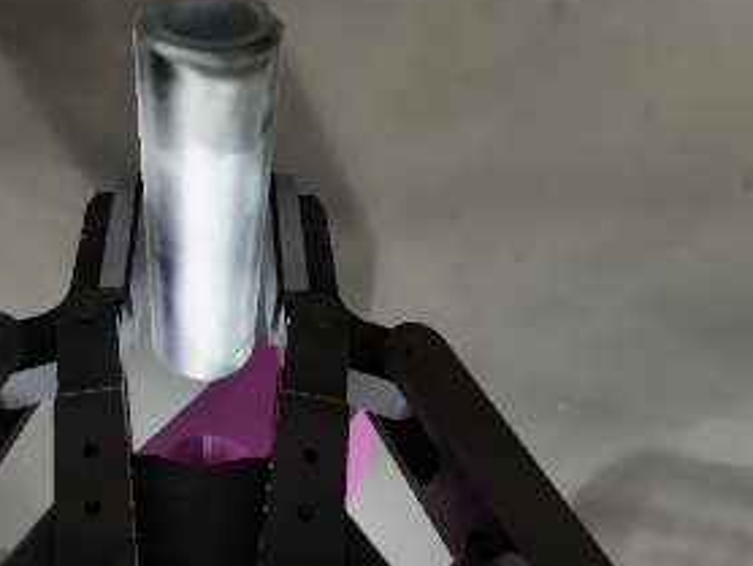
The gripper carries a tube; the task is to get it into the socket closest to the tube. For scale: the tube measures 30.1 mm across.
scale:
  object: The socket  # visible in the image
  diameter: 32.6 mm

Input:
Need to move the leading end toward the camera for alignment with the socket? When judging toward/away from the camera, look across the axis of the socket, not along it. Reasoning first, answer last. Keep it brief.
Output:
Leading end at (203, 340), socket at (209, 475)
Gap along the axis ≈ 42.7 mm
Pushed straight in, it lands at (200, 440)
Its miss has a component of 34.0 px away from the camera
Scale that way ≈ 2.48 px/mm
Offset = 34.0 / 2.48 = 13.7 mm
Answer: yes
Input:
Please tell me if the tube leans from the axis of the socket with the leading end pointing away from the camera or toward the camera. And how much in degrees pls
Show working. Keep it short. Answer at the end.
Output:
Leading end at (203, 340)
50 mm back along its center line: (205, 214)
If it were straight, that would be at (207, 192)
The difference has a component of 18.7 px toward the camera
At about 1.79 px/mm, that's 18.7 / 1.79 = 10.4 mm
Its rear end leans asin(10.4 / 50) = 12° that way, so its leading end points away from the camera
Answer: 12 degrees away
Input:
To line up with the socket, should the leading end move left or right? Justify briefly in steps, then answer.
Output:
Leading end at (203, 340), socket at (209, 475)
Gap along the axis ≈ 42.7 mm
Pushed straight in, it lands at (200, 440)
Its miss has a component of 10.4 px left
Scale that way ≈ 3.08 px/mm
Offset = 10.4 / 3.08 = 3.4 mm
Answer: right
